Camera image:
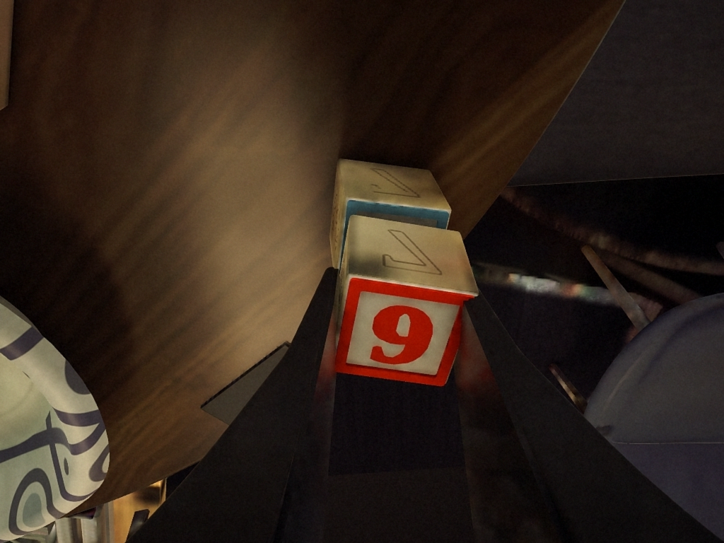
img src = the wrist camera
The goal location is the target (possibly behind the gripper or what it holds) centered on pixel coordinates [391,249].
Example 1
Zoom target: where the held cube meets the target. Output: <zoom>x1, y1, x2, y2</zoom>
<zoom>290, 150, 500, 360</zoom>
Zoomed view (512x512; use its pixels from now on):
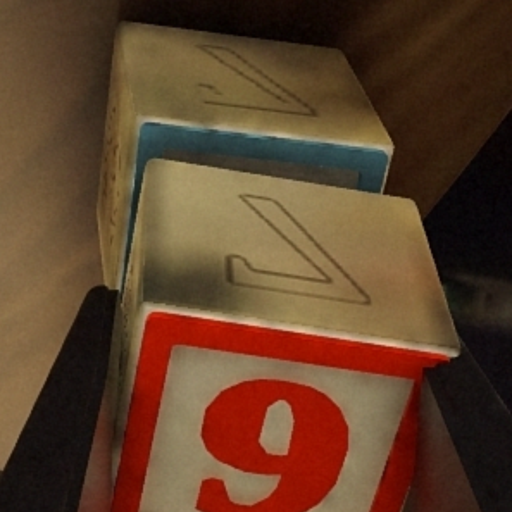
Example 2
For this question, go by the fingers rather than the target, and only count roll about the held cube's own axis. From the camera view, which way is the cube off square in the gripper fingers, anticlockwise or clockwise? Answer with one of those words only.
clockwise
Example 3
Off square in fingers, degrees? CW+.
+10°
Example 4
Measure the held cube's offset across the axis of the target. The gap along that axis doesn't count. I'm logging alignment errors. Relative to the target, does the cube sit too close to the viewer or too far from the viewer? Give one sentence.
It sits too far from the viewer.
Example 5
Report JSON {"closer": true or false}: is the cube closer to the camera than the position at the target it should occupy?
{"closer": false}
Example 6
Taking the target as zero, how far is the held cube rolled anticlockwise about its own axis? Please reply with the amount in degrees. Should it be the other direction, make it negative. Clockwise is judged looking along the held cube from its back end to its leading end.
-1
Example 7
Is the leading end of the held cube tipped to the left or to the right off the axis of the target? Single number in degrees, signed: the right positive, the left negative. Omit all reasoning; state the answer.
+5
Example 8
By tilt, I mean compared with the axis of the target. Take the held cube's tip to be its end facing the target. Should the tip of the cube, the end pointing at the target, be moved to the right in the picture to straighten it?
No
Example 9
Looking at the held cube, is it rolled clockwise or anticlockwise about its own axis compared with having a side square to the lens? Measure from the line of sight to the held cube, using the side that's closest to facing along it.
clockwise
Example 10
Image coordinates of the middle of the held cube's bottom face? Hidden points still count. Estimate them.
(255, 288)
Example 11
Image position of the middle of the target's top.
(248, 243)
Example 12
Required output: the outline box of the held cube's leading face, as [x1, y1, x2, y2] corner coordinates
[109, 152, 418, 407]
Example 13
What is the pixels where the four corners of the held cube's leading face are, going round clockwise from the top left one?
(146, 152), (418, 194), (351, 407), (109, 373)
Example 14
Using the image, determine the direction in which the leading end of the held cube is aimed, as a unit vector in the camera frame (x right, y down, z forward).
[0.02, -0.57, 0.82]
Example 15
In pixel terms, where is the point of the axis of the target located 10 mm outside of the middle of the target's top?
(258, 292)
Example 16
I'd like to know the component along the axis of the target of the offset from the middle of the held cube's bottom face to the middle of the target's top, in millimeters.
5 mm
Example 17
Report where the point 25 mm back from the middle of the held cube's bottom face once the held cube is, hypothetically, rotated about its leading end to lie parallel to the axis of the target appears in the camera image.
(286, 433)
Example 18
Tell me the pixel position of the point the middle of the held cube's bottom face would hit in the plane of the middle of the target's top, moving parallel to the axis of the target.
(250, 261)
